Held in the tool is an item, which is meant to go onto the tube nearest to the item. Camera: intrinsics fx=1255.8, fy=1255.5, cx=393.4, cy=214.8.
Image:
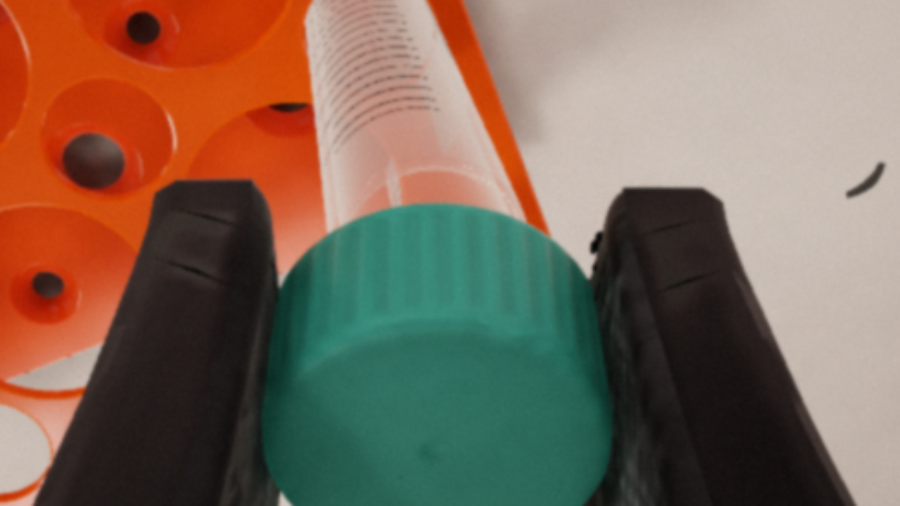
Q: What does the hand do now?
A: Swing the item's rear end 8° to the right and 10° nearer to the camera, pivoting on its leading end. Shift the item 1 mm to the right and 5 mm further from the camera. Then push it straight on.
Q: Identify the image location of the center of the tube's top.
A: (430, 250)
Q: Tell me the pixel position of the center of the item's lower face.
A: (435, 332)
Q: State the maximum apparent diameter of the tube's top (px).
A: 201
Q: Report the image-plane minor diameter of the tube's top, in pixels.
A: 178
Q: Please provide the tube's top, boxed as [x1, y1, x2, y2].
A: [329, 157, 528, 337]
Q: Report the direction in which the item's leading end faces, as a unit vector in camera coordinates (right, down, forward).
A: [0.01, -0.59, 0.81]
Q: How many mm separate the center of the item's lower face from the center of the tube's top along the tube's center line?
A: 22 mm
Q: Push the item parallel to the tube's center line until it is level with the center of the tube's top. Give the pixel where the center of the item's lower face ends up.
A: (402, 199)
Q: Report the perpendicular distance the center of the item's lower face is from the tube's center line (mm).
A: 5
